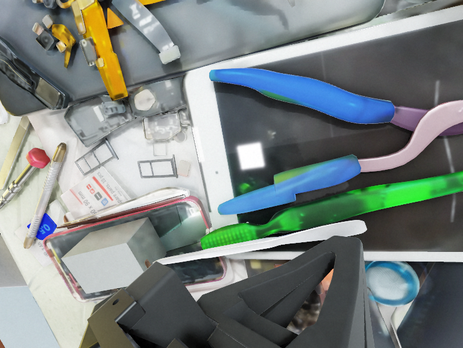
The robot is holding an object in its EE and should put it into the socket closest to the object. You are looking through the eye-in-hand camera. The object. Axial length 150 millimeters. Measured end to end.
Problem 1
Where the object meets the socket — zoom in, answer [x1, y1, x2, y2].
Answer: [110, 200, 210, 300]
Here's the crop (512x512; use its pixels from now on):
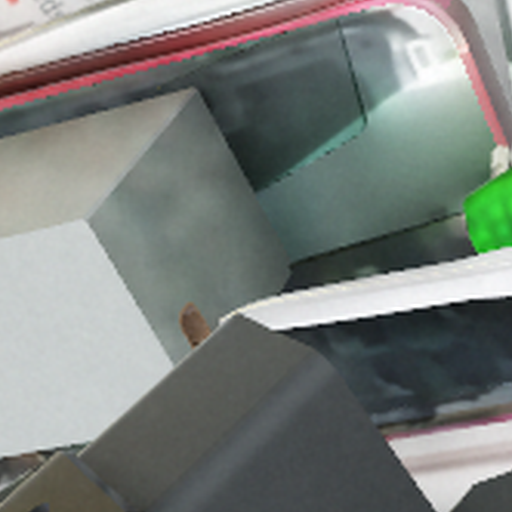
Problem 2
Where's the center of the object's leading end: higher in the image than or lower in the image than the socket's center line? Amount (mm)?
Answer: 0.3 mm higher
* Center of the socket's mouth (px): [196, 330]
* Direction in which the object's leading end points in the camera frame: [-0.84, 0.28, 0.46]
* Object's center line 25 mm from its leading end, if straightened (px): [365, 293]
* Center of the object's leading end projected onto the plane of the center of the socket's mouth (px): [208, 325]
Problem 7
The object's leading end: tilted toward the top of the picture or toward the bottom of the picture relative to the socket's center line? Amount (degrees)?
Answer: 1° up
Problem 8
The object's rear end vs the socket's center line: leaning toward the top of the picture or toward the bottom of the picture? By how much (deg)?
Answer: 1° down
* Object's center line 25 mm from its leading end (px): [345, 300]
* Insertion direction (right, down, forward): [-0.92, 0.27, 0.29]
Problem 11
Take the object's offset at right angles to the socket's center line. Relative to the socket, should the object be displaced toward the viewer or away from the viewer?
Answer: Toward the viewer
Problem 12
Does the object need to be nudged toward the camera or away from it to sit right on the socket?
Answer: Toward it
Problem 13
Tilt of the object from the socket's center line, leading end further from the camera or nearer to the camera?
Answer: Further
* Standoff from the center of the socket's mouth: 2.1 mm
